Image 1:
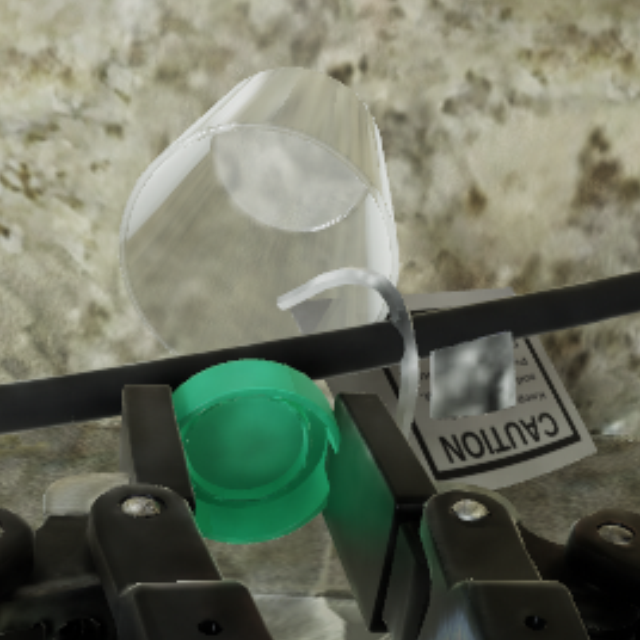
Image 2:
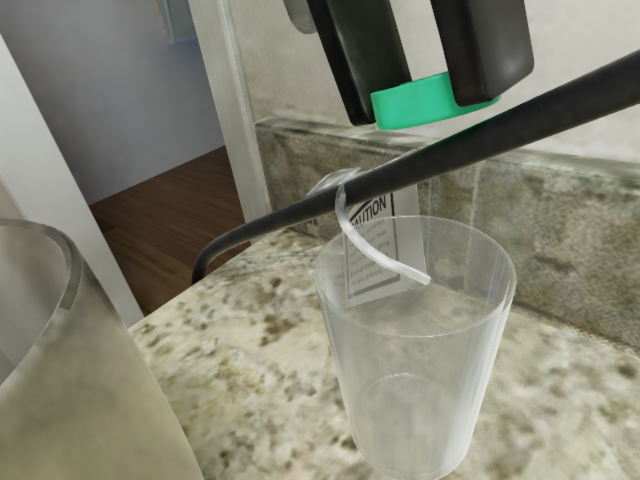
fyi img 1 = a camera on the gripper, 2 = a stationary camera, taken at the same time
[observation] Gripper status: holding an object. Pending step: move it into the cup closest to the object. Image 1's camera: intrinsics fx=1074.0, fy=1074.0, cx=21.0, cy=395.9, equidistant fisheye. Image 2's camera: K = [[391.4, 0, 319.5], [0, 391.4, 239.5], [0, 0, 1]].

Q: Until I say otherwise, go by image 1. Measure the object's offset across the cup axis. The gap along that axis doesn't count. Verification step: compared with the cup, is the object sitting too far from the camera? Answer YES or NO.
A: YES
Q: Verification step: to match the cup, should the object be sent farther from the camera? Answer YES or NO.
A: NO
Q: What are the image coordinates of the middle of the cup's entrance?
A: [256, 261]
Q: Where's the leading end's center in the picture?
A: [243, 436]
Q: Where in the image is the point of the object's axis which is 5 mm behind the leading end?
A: [247, 454]
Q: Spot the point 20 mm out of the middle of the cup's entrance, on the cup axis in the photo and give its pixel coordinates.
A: [241, 304]
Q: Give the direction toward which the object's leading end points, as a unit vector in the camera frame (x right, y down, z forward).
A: [0.05, -0.54, 0.84]
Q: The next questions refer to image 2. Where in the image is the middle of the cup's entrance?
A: [409, 263]
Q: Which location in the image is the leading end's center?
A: [437, 115]
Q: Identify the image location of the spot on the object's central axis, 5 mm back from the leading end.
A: [433, 94]
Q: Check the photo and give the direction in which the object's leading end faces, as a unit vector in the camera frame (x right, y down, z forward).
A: [0.26, 0.91, 0.32]
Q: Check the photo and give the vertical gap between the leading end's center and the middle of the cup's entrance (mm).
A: 35.2 mm
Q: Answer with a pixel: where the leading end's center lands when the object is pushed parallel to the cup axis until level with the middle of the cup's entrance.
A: [431, 232]
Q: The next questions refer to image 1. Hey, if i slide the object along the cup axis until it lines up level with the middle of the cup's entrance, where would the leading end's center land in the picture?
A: [270, 343]
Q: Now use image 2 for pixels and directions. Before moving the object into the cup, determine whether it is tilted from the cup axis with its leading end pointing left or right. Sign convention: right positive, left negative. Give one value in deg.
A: 11
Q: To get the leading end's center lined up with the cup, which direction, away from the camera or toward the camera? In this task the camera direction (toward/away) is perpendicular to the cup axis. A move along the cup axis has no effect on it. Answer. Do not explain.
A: Toward
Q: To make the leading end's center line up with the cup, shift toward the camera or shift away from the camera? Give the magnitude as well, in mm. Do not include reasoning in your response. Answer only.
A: Toward, 15.8 mm
